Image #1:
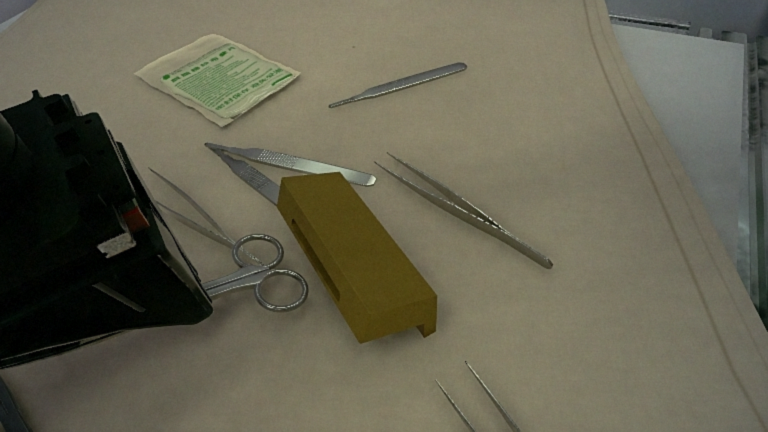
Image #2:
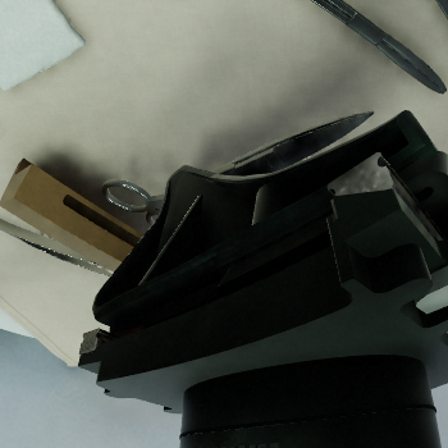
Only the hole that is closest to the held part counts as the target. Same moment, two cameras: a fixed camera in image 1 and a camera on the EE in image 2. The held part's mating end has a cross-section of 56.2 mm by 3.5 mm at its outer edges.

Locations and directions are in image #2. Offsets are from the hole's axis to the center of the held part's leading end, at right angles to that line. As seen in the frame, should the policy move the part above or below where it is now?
Below
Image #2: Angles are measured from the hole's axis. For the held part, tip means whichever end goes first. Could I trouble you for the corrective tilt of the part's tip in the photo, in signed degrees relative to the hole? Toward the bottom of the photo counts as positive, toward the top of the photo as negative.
-8°
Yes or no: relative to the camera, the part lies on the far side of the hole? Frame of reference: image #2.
Yes
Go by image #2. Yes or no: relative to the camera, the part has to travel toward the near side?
Yes
